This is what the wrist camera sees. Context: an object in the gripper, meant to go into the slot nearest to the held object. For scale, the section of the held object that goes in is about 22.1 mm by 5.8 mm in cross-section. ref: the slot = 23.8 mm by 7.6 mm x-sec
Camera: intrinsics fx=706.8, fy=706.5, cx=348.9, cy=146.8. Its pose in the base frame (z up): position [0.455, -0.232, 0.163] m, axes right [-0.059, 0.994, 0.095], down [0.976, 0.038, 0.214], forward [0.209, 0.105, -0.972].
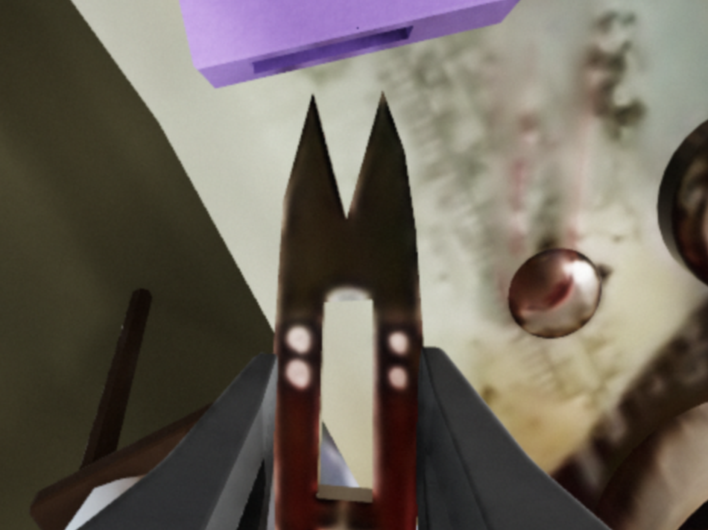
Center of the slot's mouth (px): x=331, y=50
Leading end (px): x=349, y=93
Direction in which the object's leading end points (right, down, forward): [0.01, -0.99, 0.12]
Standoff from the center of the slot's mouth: 4.7 mm
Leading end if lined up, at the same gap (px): x=339, y=81
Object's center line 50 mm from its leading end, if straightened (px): x=423, y=400
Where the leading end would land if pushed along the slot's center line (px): x=342, y=65
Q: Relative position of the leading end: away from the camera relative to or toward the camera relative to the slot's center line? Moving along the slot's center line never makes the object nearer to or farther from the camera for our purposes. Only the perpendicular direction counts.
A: Away
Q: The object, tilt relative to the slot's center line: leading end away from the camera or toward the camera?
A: Away
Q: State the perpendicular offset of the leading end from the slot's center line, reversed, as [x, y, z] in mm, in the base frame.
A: [-3.2, -2.7, 11.4]
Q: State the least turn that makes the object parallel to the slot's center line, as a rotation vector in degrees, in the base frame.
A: [-5, 0, 13]
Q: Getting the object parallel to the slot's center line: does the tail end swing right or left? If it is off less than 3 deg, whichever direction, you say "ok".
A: Right
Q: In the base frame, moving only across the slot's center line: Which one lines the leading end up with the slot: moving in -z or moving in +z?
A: +z
